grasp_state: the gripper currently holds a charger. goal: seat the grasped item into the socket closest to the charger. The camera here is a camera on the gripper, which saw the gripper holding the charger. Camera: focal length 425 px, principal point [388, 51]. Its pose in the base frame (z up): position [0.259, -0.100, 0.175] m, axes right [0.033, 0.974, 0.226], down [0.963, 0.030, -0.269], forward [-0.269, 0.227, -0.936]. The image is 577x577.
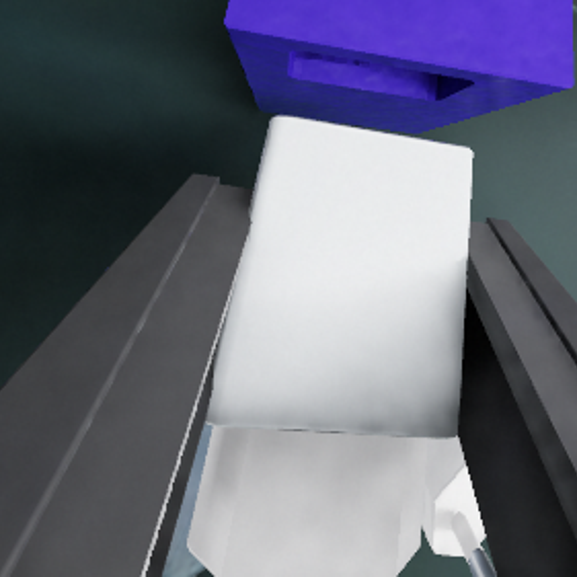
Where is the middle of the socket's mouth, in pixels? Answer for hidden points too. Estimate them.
[375, 79]
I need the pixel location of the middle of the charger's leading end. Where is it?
[366, 140]
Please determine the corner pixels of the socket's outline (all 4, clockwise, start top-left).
[289, 48], [479, 81], [437, 101], [288, 77]
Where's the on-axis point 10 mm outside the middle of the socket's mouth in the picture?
[369, 124]
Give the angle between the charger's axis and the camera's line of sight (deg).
80 deg
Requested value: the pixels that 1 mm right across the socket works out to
4.5
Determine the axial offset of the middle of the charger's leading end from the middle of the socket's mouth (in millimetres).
14.0 mm
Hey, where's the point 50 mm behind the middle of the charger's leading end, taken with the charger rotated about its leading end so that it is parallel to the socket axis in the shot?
[327, 444]
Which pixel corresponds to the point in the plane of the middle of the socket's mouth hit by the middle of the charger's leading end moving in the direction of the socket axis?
[375, 74]
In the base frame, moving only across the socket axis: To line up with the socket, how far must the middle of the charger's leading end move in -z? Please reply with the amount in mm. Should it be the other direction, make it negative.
+4.4
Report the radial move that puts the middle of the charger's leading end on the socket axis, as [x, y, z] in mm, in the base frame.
[0.1, 1.0, -4.4]
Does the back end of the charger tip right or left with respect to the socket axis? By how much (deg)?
Left, 1 deg
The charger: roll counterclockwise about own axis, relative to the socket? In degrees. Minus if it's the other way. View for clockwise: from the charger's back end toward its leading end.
+1
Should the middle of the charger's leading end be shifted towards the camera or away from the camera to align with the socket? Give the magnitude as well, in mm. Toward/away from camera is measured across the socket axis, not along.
Away, 4.5 mm
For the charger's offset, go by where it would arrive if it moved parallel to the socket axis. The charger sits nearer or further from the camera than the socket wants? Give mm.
Nearer, 4.5 mm.
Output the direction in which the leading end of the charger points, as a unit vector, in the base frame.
[-0.98, 0.18, -0.08]
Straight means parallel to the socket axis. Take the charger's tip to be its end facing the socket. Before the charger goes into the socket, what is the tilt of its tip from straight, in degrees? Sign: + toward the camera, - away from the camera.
-5°
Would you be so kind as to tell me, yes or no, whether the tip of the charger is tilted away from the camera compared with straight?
Yes
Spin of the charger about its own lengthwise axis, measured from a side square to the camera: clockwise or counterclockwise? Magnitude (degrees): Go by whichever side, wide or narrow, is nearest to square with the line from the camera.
Clockwise, 9 deg
